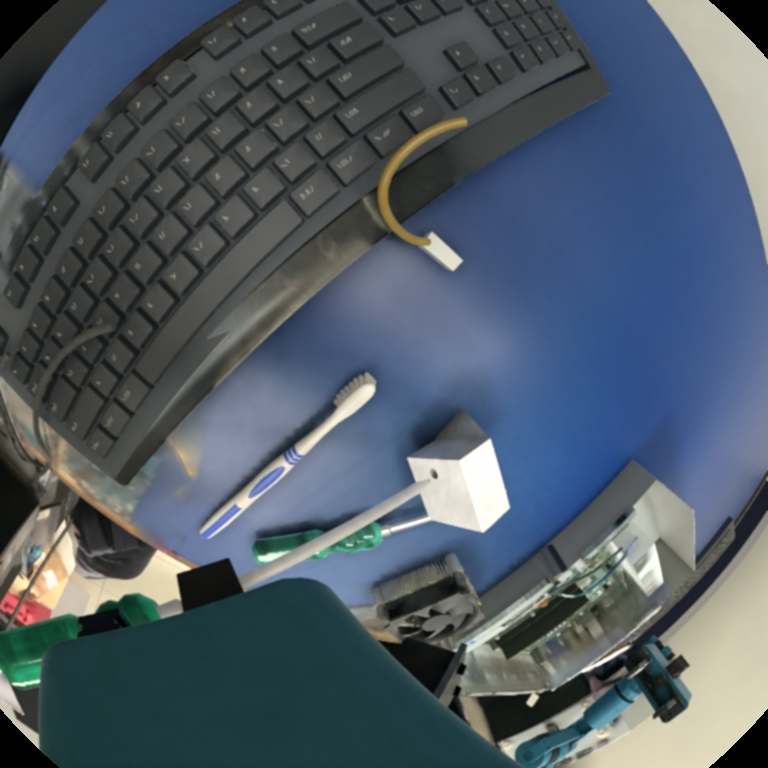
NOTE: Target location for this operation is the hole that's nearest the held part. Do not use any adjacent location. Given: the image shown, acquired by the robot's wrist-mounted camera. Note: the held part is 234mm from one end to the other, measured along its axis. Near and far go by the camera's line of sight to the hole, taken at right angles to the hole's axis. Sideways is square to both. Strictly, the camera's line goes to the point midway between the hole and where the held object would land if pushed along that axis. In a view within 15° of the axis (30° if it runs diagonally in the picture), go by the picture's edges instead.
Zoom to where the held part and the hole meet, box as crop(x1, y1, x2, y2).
crop(380, 430, 480, 530)
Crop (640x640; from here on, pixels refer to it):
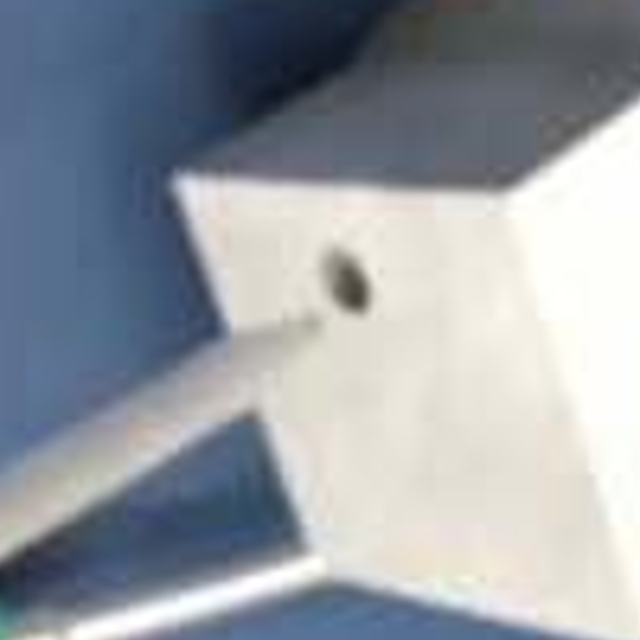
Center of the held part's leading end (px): (320, 320)
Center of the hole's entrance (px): (344, 280)
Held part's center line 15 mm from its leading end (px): (202, 393)
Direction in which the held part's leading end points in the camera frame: [0.74, -0.24, 0.63]
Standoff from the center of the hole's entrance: 0.0077 m
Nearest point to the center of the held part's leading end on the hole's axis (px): (284, 319)
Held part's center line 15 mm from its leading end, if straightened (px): (195, 402)
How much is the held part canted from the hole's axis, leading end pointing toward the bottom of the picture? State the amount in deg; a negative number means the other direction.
1.5
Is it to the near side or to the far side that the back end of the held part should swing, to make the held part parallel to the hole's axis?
Far side
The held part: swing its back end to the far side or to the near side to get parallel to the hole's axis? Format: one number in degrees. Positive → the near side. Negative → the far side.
-6.7
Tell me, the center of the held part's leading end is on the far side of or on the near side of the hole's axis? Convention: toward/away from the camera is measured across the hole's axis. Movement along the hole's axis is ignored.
Near side
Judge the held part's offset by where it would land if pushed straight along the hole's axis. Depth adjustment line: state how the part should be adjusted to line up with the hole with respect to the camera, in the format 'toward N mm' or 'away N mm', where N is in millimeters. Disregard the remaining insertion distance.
away 5.0 mm
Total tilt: 6.9°
